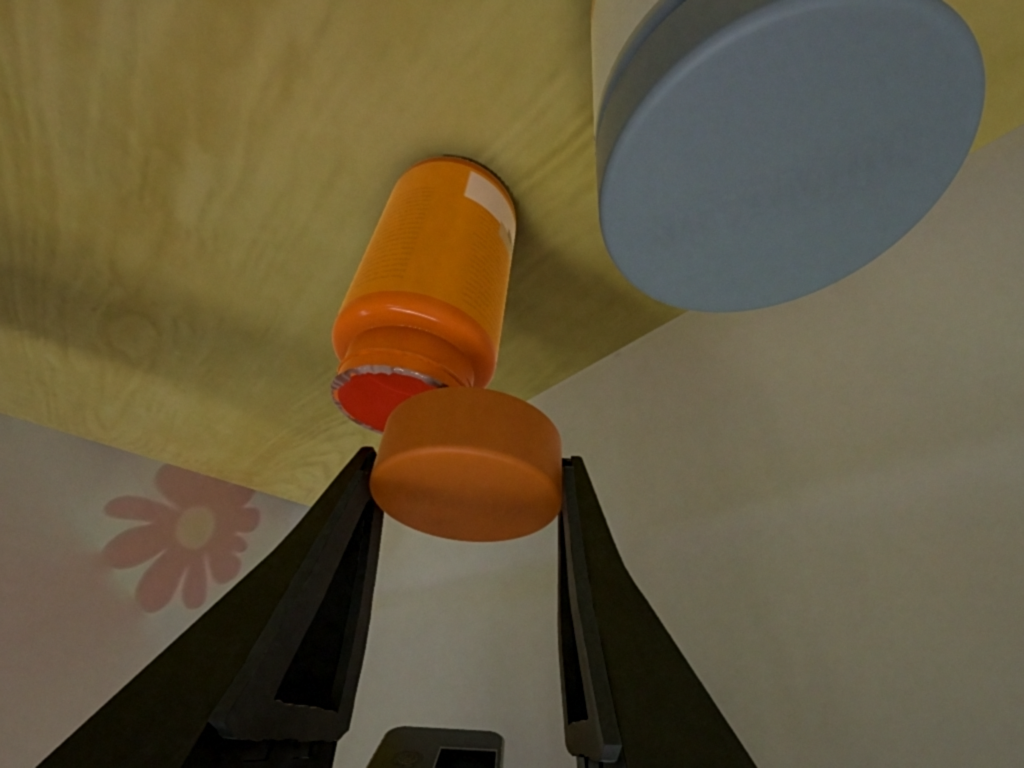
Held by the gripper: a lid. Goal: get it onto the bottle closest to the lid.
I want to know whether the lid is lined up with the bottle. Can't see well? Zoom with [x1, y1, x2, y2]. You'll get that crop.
[230, 60, 740, 570]
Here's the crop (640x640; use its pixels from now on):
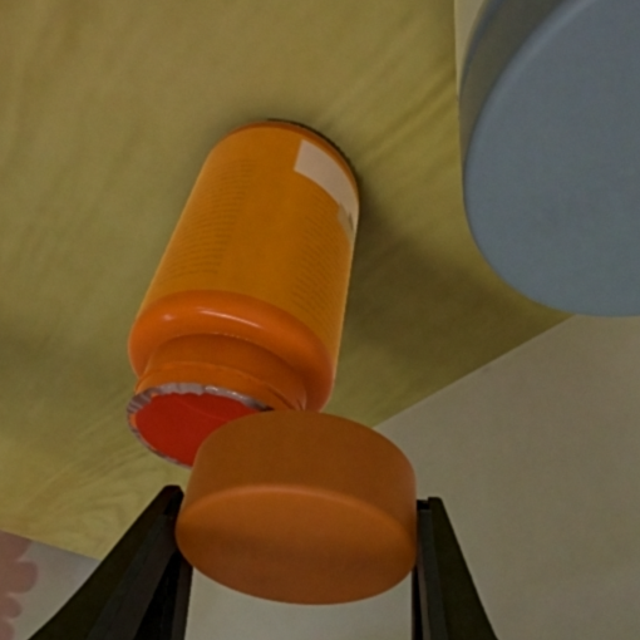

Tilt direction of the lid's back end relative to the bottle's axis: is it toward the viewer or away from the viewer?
Toward

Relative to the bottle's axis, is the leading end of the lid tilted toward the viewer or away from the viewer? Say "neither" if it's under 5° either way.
Away

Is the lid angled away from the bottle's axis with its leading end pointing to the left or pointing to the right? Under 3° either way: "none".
none
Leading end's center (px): (305, 482)
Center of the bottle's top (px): (213, 438)
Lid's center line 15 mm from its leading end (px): (297, 541)
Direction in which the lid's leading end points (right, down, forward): [0.06, -0.73, 0.68]
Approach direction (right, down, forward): [0.09, -0.81, 0.58]
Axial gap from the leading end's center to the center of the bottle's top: 8 mm
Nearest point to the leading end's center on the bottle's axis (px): (205, 467)
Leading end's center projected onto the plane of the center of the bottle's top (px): (310, 454)
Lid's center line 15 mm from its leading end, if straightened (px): (295, 545)
